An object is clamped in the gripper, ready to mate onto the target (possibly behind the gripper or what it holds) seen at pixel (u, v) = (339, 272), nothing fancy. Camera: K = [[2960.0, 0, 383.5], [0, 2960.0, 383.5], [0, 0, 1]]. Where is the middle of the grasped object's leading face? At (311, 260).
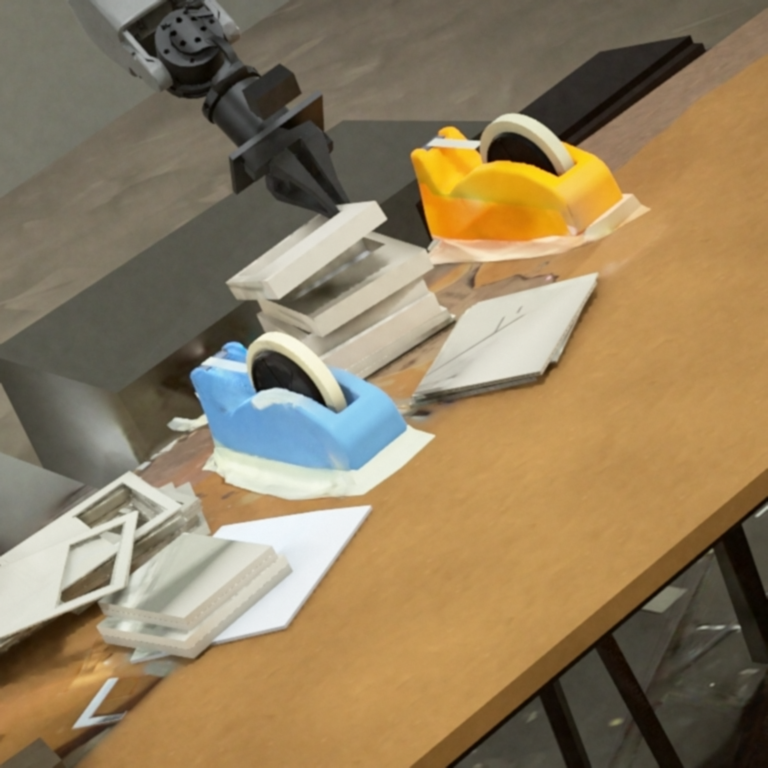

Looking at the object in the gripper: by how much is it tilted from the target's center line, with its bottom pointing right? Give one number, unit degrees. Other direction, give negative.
+9
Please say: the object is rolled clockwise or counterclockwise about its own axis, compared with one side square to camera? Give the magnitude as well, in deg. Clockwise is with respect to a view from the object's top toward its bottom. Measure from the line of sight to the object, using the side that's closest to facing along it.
Counterclockwise, 16°
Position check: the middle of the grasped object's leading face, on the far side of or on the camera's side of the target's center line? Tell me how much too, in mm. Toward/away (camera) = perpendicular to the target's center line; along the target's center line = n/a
Can't tell exactly from this view: somewhere between 11 mm to the camera's side and 0 mm. I'd look again from closer, or from another side.
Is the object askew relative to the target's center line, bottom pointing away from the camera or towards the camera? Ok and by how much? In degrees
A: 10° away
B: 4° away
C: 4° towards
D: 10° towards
D
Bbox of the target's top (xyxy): [254, 228, 426, 318]
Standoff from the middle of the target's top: 23 mm
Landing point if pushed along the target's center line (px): (321, 282)
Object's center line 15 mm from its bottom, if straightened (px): (304, 245)
